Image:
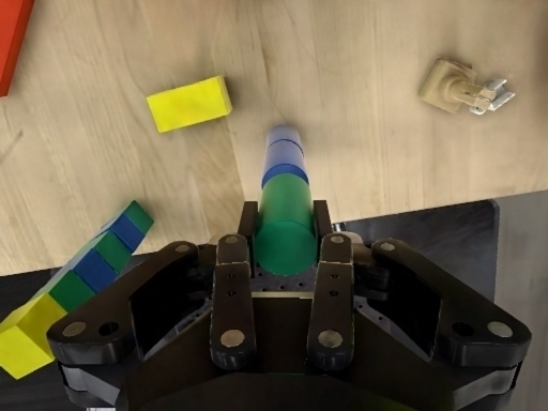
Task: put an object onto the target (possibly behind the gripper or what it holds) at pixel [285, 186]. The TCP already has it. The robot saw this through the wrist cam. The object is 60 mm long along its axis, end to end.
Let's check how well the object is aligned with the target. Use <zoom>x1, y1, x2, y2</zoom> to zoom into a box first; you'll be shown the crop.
<zoom>220, 130, 350, 260</zoom>
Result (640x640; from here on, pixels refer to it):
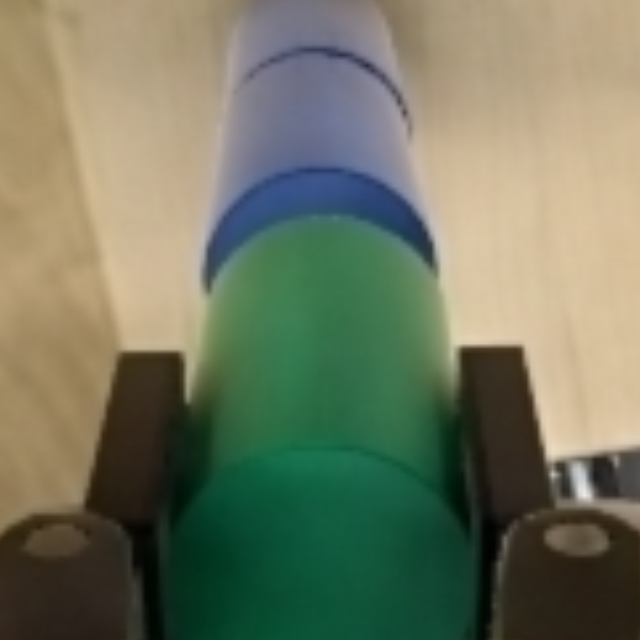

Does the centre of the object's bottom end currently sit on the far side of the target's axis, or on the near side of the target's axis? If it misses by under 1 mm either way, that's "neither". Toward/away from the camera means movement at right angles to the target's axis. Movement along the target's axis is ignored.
Far side

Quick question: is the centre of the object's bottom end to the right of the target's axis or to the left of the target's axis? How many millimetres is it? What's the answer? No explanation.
Right, 0.3 mm

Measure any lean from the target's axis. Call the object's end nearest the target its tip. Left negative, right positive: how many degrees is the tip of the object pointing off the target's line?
2°

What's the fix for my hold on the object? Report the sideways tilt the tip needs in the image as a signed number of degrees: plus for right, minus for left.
-2°

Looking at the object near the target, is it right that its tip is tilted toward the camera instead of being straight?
Yes

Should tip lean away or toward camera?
away
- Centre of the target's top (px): (320, 280)
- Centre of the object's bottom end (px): (325, 327)
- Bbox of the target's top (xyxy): [203, 168, 437, 385]
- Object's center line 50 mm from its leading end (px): (321, 534)
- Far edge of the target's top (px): (326, 388)
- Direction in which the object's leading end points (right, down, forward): [0.04, -0.42, 0.91]
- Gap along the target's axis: 10.2 mm
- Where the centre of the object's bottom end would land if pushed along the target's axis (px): (323, 297)
